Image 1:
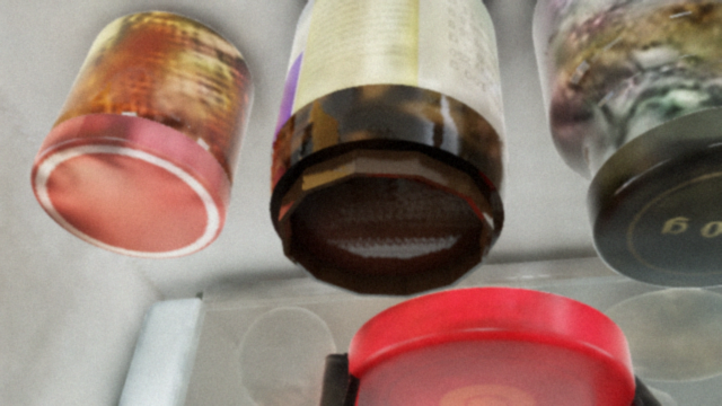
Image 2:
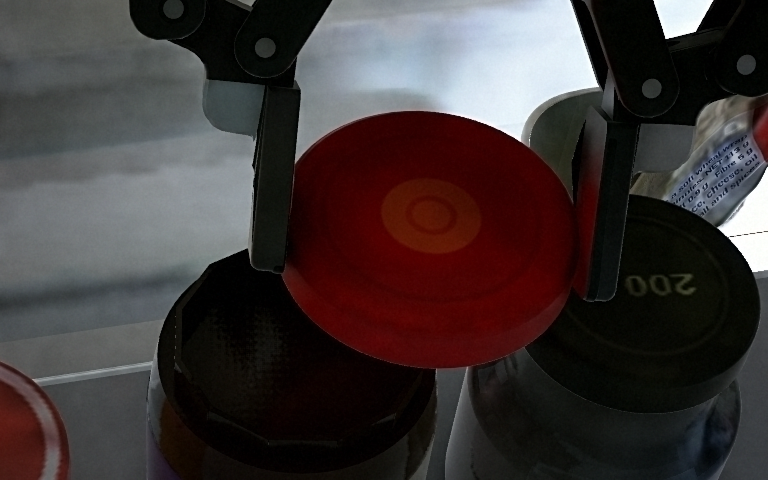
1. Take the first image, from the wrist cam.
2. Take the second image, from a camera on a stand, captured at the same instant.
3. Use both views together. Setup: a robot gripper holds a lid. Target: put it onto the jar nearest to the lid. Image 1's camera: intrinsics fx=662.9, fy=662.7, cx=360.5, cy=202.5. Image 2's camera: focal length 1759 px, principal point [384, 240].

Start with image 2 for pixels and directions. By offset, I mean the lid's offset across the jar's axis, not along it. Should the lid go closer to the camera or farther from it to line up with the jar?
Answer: Closer

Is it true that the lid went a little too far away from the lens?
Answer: Yes

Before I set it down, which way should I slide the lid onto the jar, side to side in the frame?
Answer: Left

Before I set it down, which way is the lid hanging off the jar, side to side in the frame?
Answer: Right
